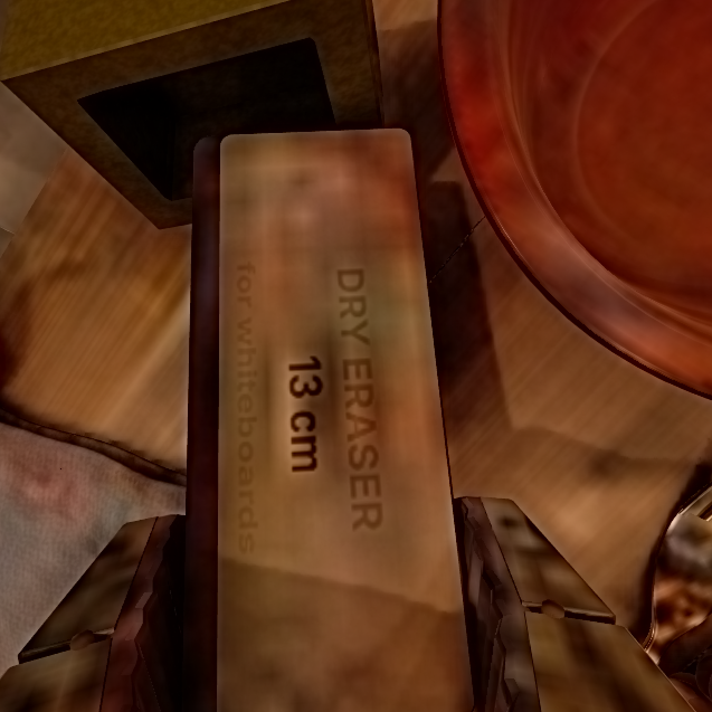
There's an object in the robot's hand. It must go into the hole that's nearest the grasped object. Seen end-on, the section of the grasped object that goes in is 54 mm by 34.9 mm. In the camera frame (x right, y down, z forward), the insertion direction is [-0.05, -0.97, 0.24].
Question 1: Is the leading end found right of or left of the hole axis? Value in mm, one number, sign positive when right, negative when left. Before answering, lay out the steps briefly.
Leading end at (306,177), hole at (225,136)
Gap along the axis ≈ 3.8 mm
Pushed straight in, it lands at (306,165)
Its miss has a component of 80.3 px right
Scale that way ≈ 3.72 px/mm
Offset = 80.3 / 3.72 = 21.6 mm
So: 21.6
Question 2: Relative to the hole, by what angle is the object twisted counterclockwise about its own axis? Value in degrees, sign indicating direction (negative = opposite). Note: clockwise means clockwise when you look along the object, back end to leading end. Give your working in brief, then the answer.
Across its leading end, its midline runs from (214,180) to (397,173)
Matched to the hole, that would run from (222,193) to (398,159)
So it's rolled about 13° clockwise
So: -13
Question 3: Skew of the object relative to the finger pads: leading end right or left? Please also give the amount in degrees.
0°
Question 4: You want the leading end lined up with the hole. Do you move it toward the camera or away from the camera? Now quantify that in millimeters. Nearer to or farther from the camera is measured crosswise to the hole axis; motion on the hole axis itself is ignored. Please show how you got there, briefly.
Leading end at (306,177), hole at (225,136)
Gap along the axis ≈ 3.8 mm
Pushed straight in, it lands at (306,165)
Its miss has a component of 23.7 px away from the camera
Scale that way ≈ 2.78 px/mm
Offset = 23.7 / 2.78 = 8.5 mm
So: toward, 8.5 mm
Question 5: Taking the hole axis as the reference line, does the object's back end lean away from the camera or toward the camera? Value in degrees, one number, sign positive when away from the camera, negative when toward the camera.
1
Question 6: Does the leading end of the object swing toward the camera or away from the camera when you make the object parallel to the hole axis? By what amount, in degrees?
away, 1°
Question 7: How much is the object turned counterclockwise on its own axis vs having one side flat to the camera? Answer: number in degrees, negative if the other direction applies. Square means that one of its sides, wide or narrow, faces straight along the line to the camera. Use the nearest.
1
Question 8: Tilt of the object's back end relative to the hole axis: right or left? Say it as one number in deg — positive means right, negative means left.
1
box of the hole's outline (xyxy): [73, 36, 347, 201]
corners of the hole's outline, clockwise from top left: (73,98), (313,36), (347,166), (168,201)
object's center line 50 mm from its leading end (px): (314,345)
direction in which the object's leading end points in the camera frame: [-0.05, -0.97, 0.22]
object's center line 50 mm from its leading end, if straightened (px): (312,344)
